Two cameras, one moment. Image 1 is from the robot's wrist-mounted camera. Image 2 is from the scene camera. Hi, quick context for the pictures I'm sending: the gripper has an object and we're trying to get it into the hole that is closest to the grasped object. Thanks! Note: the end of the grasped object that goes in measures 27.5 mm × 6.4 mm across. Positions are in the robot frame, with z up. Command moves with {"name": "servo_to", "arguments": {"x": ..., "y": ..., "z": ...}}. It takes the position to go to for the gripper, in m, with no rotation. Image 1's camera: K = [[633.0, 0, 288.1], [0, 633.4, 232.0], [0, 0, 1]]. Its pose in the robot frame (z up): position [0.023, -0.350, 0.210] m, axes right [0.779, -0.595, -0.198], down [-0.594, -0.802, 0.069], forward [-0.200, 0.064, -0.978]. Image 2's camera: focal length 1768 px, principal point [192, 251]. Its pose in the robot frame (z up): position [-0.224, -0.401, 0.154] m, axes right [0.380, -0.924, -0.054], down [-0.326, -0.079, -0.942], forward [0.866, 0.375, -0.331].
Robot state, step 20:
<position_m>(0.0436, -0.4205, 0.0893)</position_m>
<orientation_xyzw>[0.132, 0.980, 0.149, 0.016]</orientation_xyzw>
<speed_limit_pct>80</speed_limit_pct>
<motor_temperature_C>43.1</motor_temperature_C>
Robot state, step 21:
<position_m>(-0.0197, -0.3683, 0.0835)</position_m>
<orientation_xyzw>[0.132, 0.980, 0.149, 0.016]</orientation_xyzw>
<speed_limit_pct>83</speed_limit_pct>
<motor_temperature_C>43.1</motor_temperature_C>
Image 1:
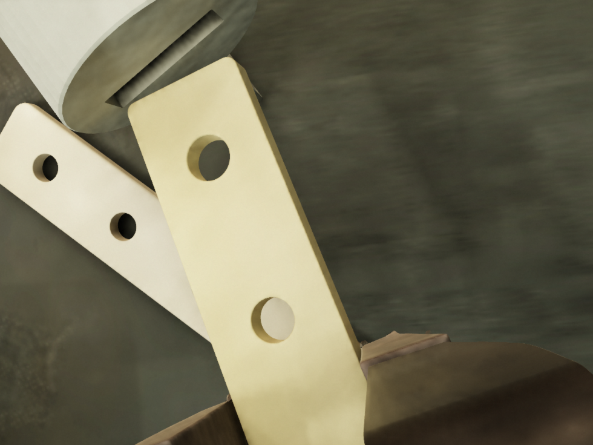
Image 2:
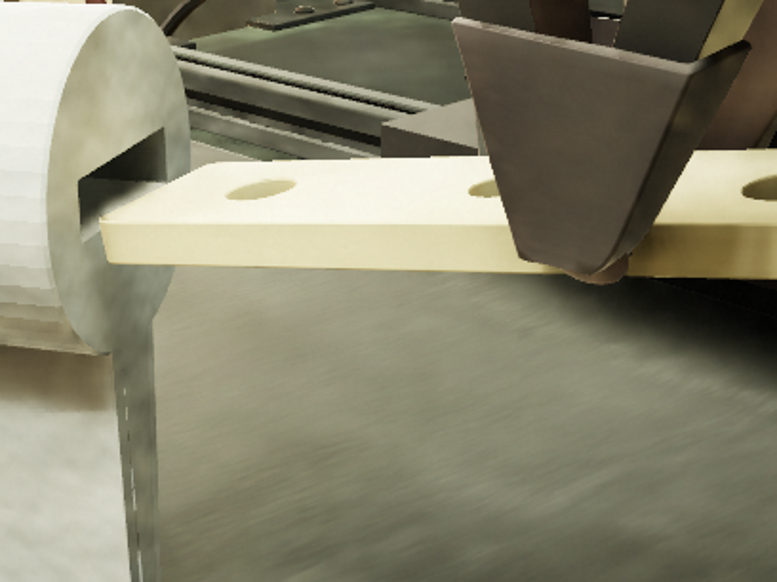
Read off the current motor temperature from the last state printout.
43.1 C

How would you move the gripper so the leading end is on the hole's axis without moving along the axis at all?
{"name": "servo_to", "arguments": {"x": -0.0190, "y": -0.3683, "z": 0.0875}}

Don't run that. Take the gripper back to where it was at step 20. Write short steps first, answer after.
Now at (-0.0197, -0.3683, 0.0835)
Move by (0.0633, -0.0522, 0.0058)
x: -0.0197 + 0.0633 = 0.0436
y: -0.3683 - 0.0522 = -0.4205
z: 0.0835 + 0.0058 = 0.0893
Answer: {"name": "servo_to", "arguments": {"x": 0.0436, "y": -0.4205, "z": 0.0893}}
